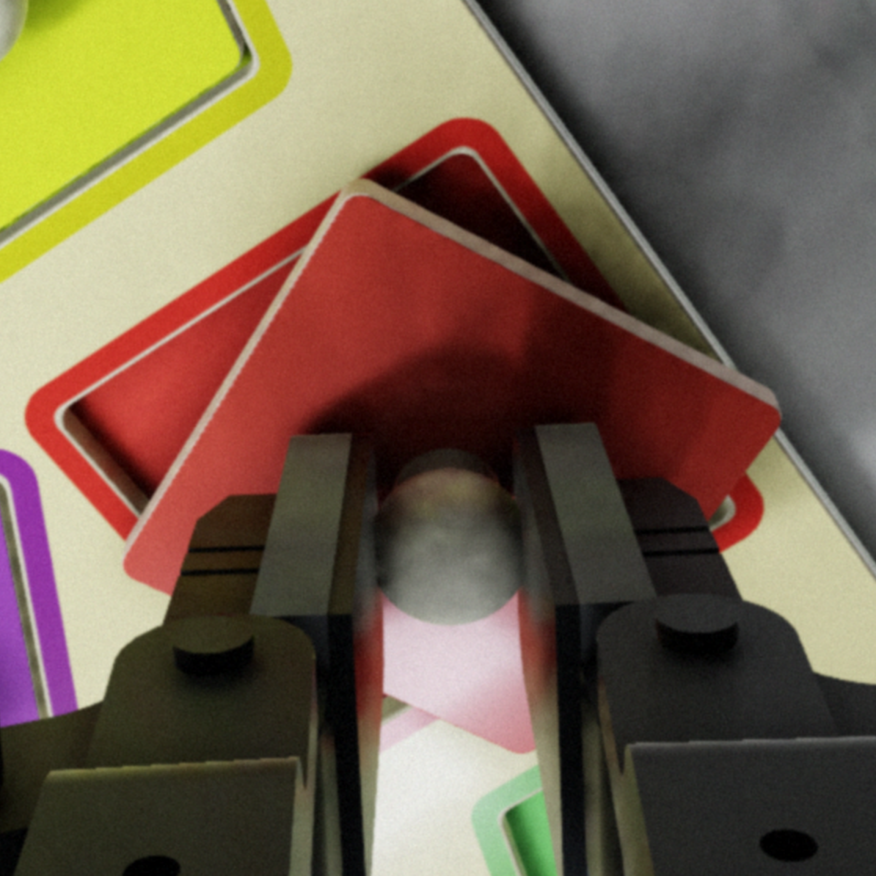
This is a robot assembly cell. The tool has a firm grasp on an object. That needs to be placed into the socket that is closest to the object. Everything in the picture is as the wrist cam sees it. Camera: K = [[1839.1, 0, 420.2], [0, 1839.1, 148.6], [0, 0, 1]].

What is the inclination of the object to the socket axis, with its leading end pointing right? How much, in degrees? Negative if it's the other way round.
1
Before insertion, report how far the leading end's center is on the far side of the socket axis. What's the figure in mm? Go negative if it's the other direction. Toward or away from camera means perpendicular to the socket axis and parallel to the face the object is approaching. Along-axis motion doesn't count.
-0.1
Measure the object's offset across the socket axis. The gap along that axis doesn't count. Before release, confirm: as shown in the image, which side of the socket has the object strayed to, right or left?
Right
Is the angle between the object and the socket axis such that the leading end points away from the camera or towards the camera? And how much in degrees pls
2° towards
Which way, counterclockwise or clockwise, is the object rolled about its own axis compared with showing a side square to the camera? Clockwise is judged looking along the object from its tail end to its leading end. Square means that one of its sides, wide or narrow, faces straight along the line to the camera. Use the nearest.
clockwise
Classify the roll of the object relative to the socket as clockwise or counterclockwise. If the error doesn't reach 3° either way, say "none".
counterclockwise
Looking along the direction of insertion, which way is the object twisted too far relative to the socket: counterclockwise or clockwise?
counterclockwise
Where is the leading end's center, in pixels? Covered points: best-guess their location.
(445,473)
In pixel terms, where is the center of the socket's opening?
(400,465)
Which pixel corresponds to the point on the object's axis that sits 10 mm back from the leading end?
(449,540)
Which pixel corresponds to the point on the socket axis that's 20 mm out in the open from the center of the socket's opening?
(407,598)
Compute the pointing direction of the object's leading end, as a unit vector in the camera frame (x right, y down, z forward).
[-0.02, -0.39, 0.92]
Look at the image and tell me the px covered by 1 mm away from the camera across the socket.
9.9
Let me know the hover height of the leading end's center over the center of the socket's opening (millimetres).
2.2
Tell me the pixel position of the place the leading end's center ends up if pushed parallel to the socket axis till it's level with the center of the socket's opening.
(444,460)
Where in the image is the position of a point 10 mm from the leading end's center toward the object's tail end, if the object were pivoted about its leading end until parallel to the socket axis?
(451,537)
